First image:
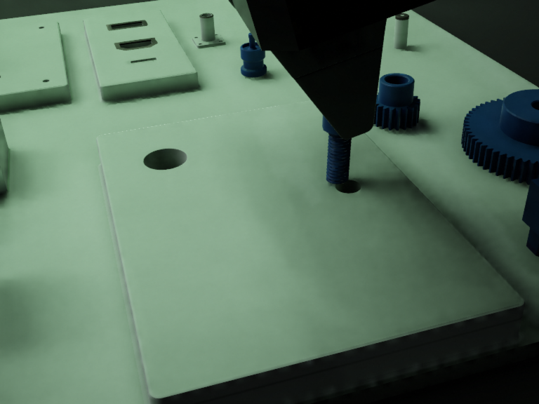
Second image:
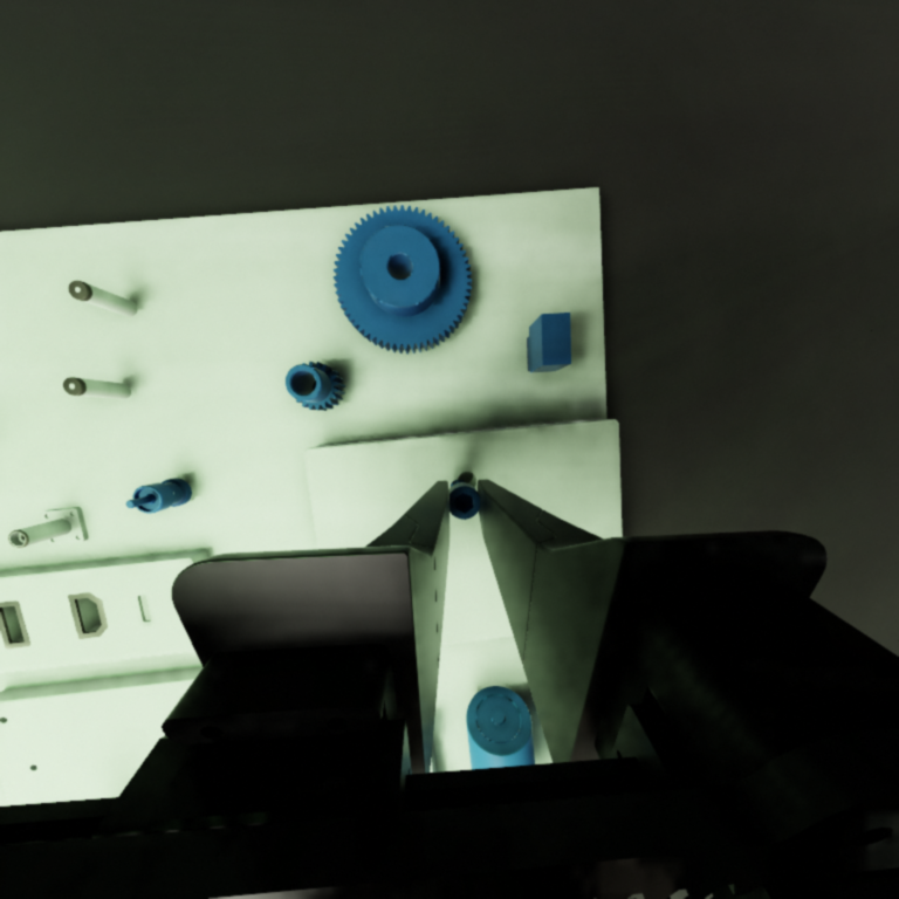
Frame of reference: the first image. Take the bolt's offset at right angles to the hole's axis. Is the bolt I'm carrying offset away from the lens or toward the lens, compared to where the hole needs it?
It's offset away from the lens.
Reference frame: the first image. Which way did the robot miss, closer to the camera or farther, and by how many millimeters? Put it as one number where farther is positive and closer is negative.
+3.2 mm
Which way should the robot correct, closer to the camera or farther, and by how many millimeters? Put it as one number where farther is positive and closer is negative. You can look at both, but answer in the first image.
-3.2 mm
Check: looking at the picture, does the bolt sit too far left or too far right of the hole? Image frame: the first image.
Too far left
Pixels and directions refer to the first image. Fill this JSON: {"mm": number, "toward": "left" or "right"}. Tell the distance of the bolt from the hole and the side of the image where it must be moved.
{"mm": 4.0, "toward": "right"}
